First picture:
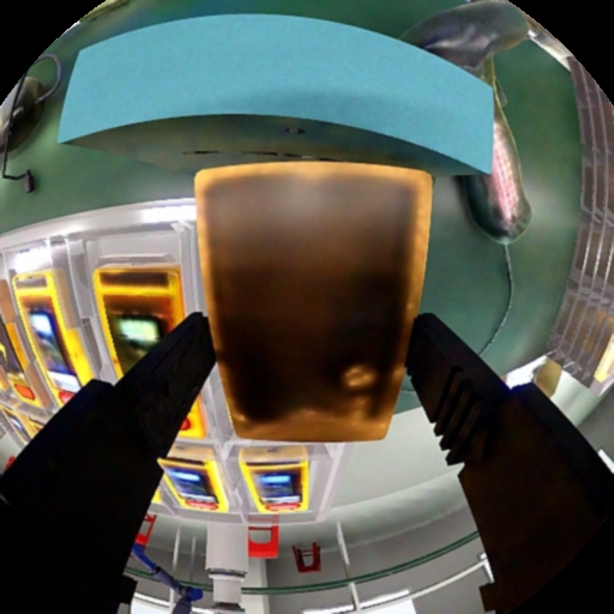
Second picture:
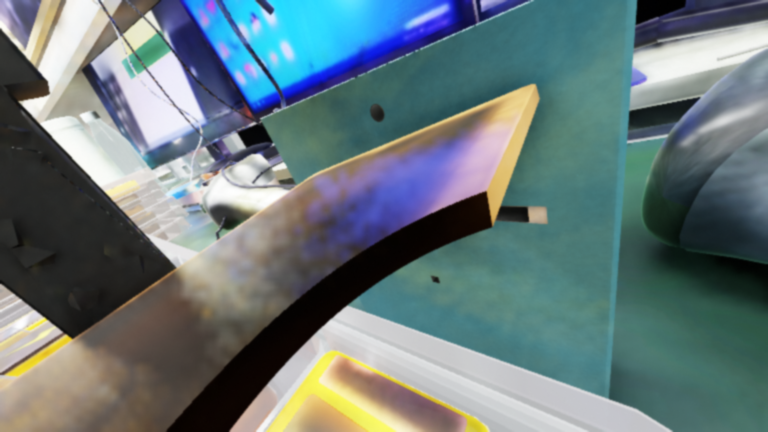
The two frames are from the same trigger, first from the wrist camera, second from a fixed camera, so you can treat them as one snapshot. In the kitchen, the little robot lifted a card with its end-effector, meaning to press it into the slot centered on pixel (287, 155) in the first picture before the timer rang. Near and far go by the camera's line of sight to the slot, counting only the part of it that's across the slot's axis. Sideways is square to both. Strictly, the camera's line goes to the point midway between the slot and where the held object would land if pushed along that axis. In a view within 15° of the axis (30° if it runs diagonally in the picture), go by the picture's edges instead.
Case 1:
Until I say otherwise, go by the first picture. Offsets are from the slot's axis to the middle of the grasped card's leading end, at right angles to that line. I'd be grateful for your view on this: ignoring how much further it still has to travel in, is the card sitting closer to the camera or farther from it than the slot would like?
closer

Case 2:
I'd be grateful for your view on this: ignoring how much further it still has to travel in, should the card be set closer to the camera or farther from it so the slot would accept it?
farther

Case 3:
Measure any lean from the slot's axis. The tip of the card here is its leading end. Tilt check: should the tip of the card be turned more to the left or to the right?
right

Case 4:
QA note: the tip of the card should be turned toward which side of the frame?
Right

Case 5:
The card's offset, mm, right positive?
6.5 mm
